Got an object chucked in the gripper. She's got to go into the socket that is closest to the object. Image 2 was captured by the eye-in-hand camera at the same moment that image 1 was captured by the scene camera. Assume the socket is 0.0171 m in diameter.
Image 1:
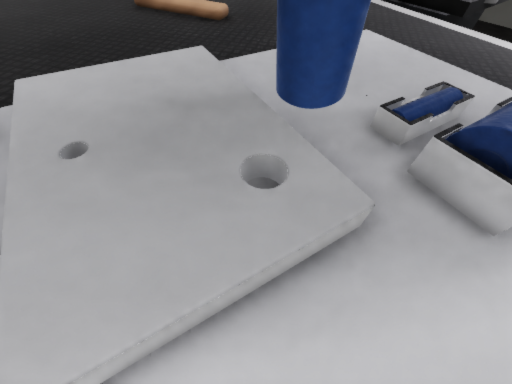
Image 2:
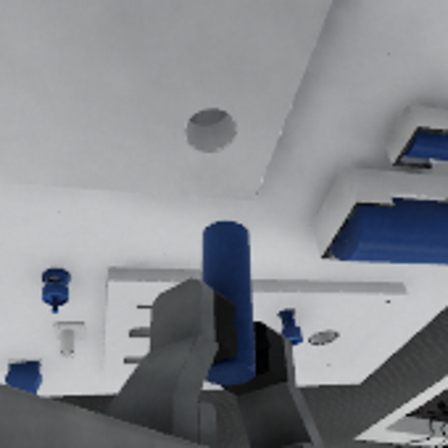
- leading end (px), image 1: x=310, y=88
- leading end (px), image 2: x=225, y=235
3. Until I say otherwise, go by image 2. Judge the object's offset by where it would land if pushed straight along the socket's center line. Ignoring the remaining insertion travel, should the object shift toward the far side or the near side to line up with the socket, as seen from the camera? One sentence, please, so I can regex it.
It should shift toward the near side.
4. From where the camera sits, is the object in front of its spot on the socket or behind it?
behind
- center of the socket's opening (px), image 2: x=211, y=132
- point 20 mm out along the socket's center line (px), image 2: x=218, y=175
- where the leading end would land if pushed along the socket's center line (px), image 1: x=288, y=187
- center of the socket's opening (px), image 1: x=264, y=169
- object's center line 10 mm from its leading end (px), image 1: x=316, y=40
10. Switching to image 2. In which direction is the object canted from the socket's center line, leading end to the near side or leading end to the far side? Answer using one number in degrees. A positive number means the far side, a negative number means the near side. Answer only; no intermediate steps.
1
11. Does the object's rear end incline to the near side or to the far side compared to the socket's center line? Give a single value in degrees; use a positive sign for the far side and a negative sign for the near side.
-1
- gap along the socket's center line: 34.9 mm
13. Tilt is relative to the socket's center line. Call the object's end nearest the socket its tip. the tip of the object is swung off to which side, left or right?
right
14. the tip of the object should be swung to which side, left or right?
left
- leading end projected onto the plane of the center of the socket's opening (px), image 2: x=212, y=158
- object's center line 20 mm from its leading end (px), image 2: x=226, y=286
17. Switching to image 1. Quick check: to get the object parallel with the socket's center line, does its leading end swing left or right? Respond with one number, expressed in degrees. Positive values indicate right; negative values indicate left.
-4
